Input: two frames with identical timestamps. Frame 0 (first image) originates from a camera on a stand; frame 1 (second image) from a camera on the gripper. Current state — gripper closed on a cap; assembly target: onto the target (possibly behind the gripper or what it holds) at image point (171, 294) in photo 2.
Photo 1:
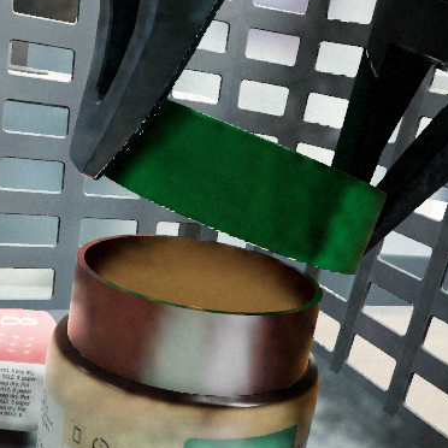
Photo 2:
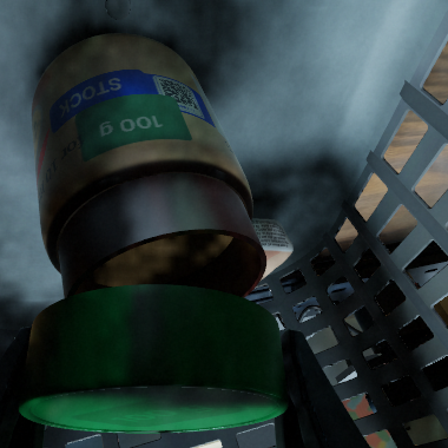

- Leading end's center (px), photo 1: (228, 219)
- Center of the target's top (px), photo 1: (201, 269)
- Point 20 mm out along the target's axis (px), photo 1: (215, 188)
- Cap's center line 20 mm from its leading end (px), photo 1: (259, 143)
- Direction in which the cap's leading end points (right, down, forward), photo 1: [-0.38, 0.92, 0.11]
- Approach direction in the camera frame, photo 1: [-0.18, 0.95, 0.25]
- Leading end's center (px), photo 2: (158, 340)
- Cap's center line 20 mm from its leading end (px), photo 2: (157, 414)
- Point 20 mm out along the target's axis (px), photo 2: (189, 358)
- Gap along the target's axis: 11.8 mm
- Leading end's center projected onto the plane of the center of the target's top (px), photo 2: (149, 304)
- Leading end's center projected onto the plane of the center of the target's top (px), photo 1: (219, 265)
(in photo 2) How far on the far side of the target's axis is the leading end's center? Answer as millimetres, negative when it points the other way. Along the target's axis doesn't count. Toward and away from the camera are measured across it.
3.0
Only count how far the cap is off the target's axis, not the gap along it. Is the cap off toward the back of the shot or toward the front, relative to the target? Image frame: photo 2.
Toward the back
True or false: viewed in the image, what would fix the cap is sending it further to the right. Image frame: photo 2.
True
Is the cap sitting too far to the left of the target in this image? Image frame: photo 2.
Yes
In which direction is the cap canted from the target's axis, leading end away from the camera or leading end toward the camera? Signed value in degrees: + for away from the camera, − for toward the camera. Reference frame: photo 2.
1
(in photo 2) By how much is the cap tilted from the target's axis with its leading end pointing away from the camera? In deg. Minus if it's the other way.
1
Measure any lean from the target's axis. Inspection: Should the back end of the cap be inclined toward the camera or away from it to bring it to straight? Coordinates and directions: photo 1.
The back end should be inclined 7° toward the camera.
